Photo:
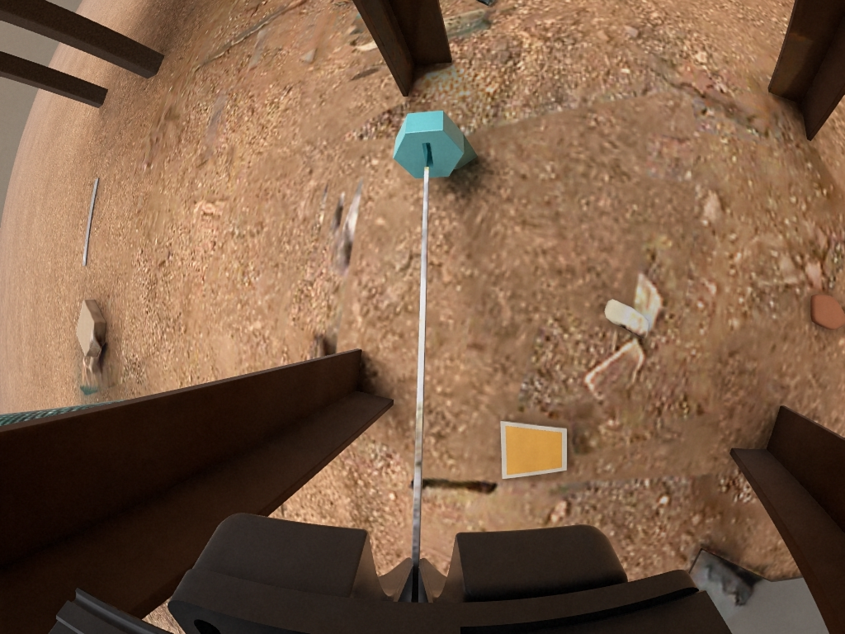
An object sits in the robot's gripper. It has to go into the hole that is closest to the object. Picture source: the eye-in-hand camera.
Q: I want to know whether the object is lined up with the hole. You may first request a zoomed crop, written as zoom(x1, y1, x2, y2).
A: zoom(350, 100, 530, 280)
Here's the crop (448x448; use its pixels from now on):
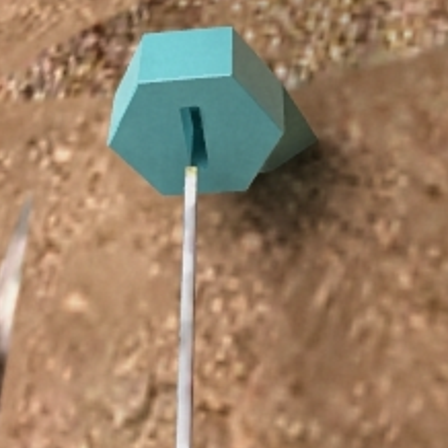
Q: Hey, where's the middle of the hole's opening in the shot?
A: (194, 139)
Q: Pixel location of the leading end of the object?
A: (191, 194)
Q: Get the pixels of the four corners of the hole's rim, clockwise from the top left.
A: (179, 107), (199, 105), (209, 169), (190, 170)
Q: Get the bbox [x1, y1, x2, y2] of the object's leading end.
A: [185, 166, 197, 222]
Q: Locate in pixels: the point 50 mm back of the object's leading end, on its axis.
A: (187, 348)
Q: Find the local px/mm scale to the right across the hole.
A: 4.1
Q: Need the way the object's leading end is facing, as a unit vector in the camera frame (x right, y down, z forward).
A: [0.03, -0.88, 0.47]
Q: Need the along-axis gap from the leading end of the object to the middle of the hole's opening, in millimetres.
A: 8.5 mm
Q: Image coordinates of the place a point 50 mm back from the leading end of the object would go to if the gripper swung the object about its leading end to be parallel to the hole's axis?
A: (183, 352)
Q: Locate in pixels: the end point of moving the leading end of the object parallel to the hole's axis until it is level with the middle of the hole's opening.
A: (192, 172)
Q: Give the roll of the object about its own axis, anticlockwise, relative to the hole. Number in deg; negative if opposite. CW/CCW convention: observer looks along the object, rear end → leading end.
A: -7.4
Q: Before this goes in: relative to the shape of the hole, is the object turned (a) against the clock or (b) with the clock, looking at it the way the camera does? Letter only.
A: b
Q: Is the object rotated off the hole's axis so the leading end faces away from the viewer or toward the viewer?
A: Away
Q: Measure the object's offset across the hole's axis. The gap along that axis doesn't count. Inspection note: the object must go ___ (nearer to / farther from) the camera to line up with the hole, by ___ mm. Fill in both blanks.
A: Nearer to, 11.4 mm
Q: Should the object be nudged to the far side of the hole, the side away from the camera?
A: No
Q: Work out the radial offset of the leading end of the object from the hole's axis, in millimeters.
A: 11.4 mm
